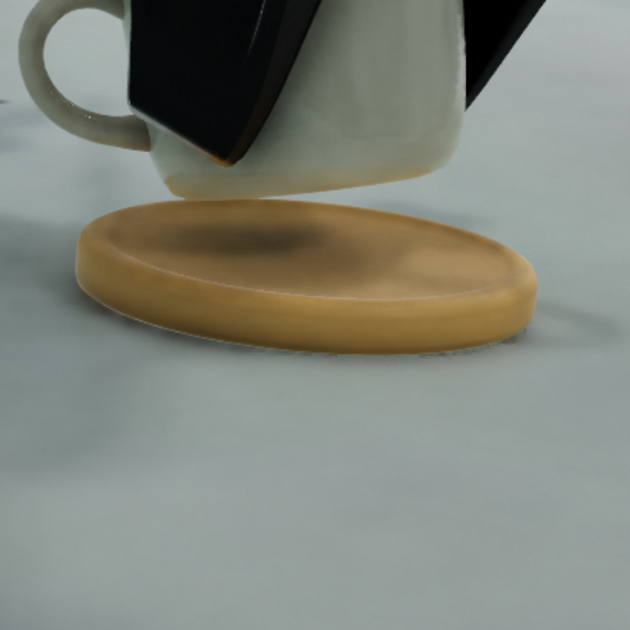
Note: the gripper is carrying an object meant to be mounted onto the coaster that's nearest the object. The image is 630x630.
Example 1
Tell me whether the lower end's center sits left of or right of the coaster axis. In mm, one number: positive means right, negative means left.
-0.4
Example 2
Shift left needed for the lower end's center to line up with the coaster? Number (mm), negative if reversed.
-0.4
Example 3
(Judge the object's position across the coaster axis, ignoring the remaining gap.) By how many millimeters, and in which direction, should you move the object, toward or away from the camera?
3.3 mm toward the camera
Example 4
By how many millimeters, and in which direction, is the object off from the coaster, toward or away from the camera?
3.3 mm away from the camera
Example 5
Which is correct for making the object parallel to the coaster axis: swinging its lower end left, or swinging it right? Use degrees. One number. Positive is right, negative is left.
-10
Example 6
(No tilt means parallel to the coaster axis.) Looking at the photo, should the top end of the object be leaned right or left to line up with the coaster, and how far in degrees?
Right, 10°
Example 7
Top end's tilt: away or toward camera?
away
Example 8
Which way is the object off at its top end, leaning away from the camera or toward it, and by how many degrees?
Away from the camera, 8°
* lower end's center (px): [310, 186]
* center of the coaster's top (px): [307, 254]
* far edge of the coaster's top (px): [311, 205]
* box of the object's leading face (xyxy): [171, 171, 448, 203]
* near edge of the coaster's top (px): [302, 310]
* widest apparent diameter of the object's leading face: 278 px
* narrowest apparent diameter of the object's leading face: 18 px
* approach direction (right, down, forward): [-0.07, 0.98, 0.21]
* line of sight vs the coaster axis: 77°
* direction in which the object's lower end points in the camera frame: [0.10, 0.99, 0.06]
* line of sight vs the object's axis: 86°
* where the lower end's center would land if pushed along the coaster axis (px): [304, 249]
